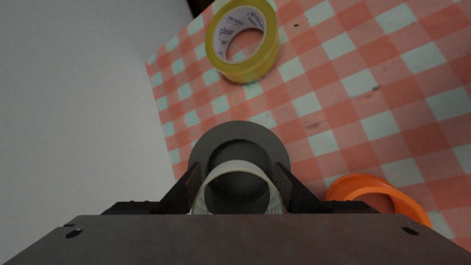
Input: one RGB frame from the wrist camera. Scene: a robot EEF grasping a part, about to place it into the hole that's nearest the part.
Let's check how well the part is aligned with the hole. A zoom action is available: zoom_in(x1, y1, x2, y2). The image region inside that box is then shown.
zoom_in(150, 75, 340, 265)
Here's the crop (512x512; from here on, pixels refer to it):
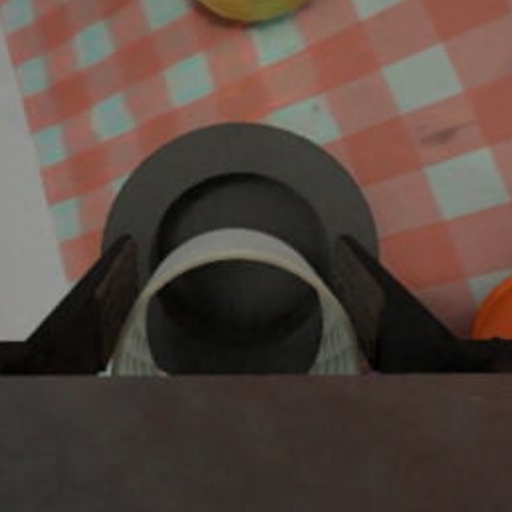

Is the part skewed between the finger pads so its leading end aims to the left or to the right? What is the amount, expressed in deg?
0°

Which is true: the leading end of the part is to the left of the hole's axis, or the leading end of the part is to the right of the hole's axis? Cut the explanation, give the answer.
Left

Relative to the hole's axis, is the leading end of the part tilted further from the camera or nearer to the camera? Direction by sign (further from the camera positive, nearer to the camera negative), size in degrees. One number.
6

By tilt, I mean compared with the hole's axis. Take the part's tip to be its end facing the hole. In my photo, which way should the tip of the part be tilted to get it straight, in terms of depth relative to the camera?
Toward the camera

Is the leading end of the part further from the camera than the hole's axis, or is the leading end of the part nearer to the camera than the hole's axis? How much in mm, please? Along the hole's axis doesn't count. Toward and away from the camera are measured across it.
20.5 mm further

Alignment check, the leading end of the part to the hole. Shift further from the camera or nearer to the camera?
Nearer
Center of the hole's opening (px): (240, 262)
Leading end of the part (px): (234, 323)
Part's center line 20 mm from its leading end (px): (235, 344)
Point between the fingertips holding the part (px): (235, 267)
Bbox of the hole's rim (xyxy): [149, 172, 331, 349]
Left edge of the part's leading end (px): (139, 329)
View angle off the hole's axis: 19°
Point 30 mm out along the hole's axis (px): (242, 289)
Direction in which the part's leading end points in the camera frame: [-0.01, 0.02, 1.00]

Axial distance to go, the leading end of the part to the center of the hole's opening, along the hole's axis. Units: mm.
Unclear at this size: about 14 to 35 mm. A closer look would settle it.
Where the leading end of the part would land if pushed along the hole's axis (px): (234, 306)
